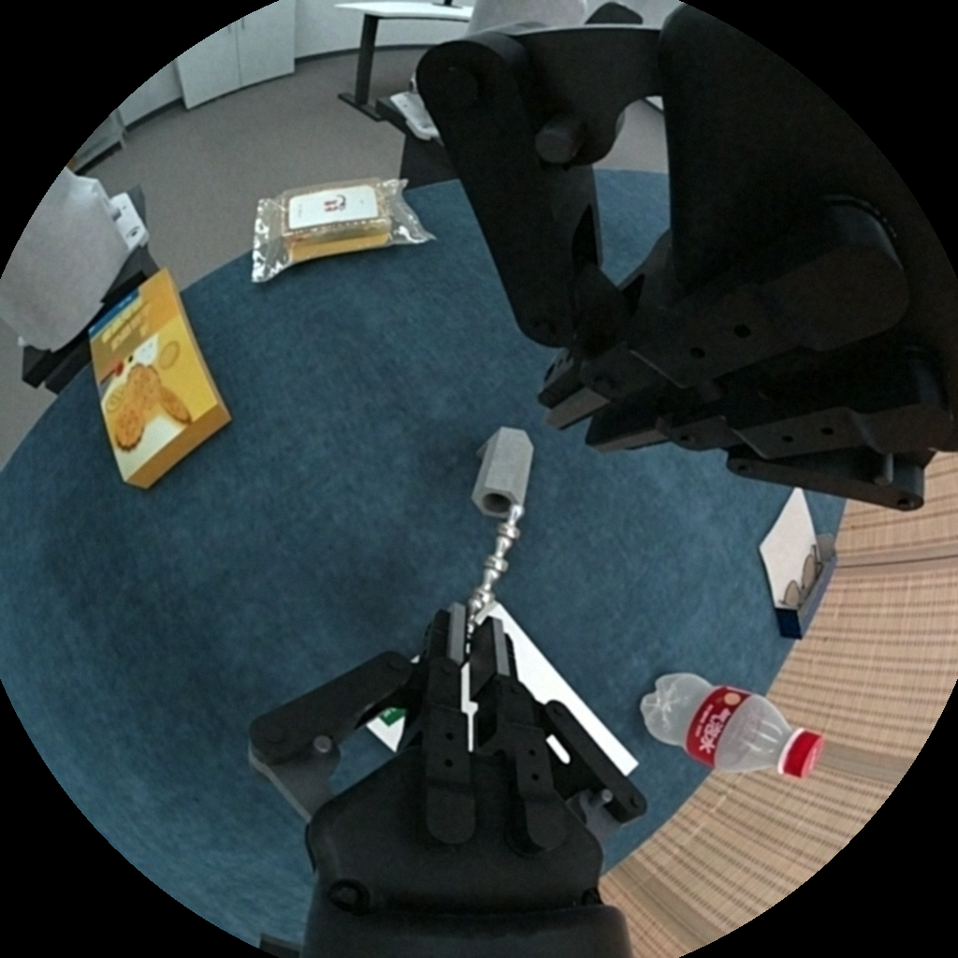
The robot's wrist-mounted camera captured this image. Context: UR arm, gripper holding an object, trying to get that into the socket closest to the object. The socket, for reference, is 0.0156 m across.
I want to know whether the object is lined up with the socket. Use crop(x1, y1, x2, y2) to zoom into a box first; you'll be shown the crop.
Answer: crop(470, 470, 590, 590)
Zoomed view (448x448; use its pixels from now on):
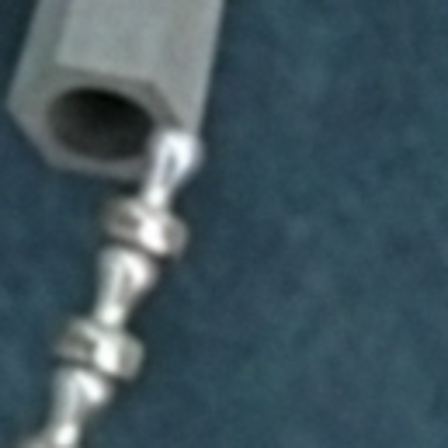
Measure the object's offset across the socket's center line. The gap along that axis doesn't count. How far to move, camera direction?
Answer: 5.2 mm away from the camera.
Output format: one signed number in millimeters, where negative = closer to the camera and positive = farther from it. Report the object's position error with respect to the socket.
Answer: -5.2
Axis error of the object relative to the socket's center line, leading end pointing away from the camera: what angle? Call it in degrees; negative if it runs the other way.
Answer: -26
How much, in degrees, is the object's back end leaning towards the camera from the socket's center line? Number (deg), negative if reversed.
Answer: -26
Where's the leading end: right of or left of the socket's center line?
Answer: Right
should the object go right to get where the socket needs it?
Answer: no
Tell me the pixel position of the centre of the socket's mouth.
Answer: (100,125)
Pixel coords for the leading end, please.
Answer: (180,132)
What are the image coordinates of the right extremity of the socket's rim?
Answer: (157,138)
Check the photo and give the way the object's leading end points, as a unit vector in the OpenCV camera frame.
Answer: [0.38, -0.89, 0.25]
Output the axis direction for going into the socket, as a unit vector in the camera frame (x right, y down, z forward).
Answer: [0.22, -0.72, 0.66]
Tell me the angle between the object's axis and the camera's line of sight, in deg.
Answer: 77°
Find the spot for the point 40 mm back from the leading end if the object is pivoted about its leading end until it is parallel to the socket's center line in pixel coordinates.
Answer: (122,406)
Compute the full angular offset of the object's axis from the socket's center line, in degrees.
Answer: 27°
